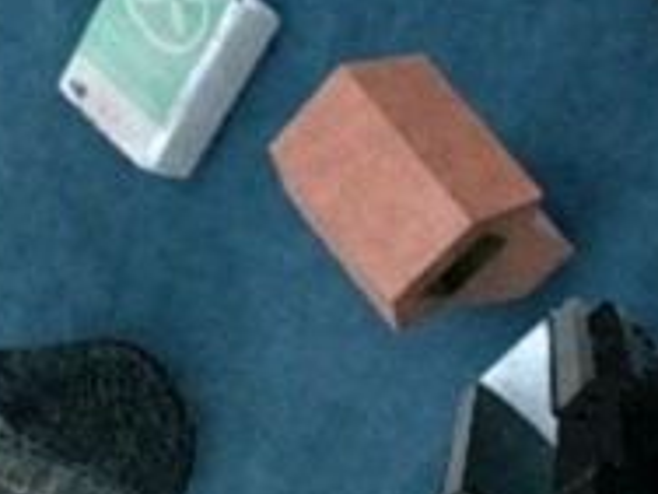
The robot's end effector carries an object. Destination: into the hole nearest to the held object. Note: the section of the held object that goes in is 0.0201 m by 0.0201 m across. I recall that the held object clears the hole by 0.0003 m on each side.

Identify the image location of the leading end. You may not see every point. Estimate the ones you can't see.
(524,336)
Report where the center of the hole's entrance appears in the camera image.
(467,267)
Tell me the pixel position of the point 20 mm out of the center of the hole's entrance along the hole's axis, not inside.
(520,332)
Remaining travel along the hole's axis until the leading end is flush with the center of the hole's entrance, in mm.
22 mm
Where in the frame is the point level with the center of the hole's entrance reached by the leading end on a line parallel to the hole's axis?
(460,258)
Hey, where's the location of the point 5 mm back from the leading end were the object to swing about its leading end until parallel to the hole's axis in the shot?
(538,354)
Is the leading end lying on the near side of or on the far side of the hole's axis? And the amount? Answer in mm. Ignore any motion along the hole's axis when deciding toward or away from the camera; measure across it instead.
Unclear from this view: somewhere between 18 mm to the near side and 4 mm to the near side. A closer look or another angle would help.
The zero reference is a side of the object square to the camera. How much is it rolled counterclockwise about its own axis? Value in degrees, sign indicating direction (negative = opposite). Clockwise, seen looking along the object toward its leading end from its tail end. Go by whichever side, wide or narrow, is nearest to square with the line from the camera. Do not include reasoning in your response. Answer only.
20.5
